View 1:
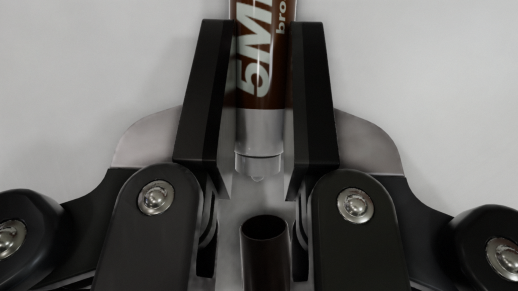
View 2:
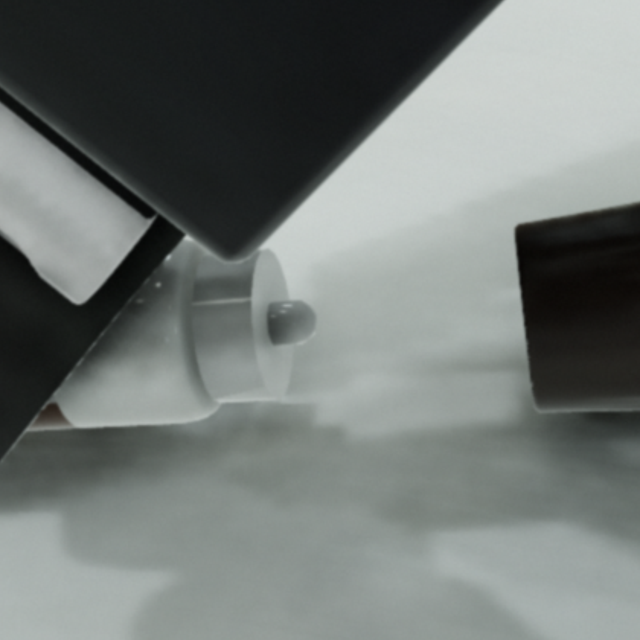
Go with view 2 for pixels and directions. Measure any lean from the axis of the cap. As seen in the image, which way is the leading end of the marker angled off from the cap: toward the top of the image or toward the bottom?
bottom

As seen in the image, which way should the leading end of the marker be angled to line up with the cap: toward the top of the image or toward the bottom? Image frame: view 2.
top

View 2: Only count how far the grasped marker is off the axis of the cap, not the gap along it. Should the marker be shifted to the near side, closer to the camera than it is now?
No

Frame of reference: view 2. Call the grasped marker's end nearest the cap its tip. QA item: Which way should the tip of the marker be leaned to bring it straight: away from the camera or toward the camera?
The tip should be leaned 6° away from the camera.

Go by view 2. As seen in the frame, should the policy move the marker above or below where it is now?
Below

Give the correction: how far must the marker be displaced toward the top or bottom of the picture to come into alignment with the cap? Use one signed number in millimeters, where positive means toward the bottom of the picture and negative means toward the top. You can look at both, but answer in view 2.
+1.8 mm

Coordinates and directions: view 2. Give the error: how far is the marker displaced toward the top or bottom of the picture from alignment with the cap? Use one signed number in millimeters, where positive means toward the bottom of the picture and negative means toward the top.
-1.8 mm
